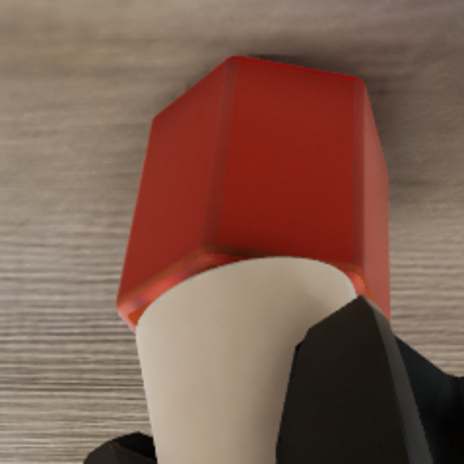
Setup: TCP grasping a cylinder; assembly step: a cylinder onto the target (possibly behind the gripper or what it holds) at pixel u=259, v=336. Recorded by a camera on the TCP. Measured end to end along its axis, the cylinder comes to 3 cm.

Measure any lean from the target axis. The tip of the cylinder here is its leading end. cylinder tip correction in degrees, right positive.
16
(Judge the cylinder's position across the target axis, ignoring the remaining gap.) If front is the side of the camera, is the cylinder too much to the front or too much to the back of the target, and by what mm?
Too much to the front, 15 mm.
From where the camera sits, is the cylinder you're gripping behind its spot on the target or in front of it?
In front
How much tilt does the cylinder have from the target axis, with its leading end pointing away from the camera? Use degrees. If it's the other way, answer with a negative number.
-4
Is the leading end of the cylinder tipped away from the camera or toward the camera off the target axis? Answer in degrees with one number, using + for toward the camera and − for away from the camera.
+4
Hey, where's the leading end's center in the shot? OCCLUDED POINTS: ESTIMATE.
(247, 316)
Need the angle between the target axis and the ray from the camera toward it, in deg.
58°
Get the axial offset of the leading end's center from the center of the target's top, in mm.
7 mm
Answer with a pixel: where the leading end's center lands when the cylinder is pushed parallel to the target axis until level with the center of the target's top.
(251, 275)
